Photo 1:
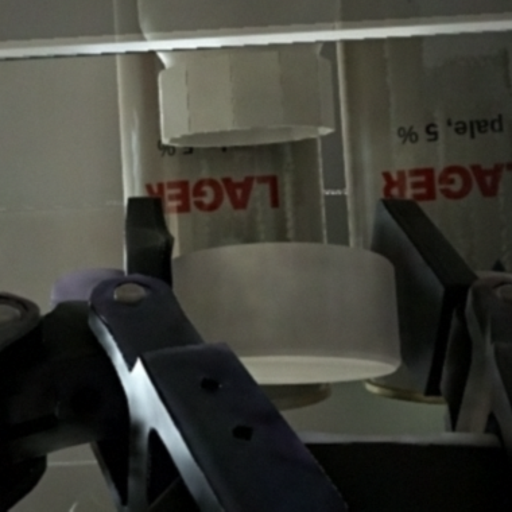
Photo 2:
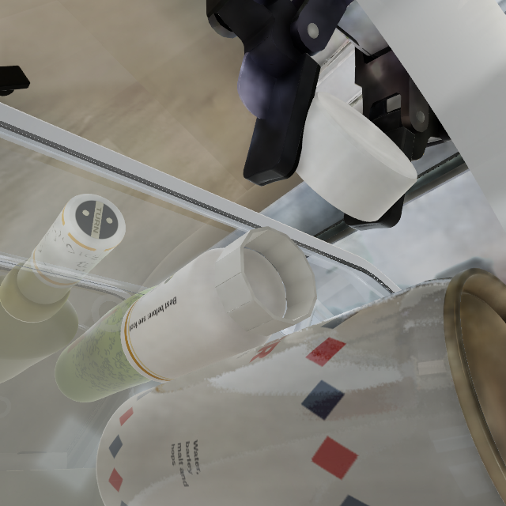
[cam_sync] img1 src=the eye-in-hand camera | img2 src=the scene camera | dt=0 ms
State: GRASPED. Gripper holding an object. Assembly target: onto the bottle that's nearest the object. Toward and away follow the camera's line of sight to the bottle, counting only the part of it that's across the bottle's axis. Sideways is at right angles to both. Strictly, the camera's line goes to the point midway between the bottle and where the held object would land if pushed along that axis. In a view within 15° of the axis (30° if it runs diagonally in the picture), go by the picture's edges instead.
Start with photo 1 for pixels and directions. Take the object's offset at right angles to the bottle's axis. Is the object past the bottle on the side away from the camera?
No
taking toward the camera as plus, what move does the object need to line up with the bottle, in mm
-26.0 mm
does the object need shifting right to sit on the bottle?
no
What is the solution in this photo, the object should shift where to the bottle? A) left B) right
A
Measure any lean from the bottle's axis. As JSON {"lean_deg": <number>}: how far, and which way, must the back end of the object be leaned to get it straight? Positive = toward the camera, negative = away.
{"lean_deg": -17}
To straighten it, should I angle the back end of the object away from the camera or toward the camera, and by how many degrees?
Away from the camera, 17 degrees
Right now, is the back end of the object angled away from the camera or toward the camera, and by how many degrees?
Toward the camera, 17 degrees
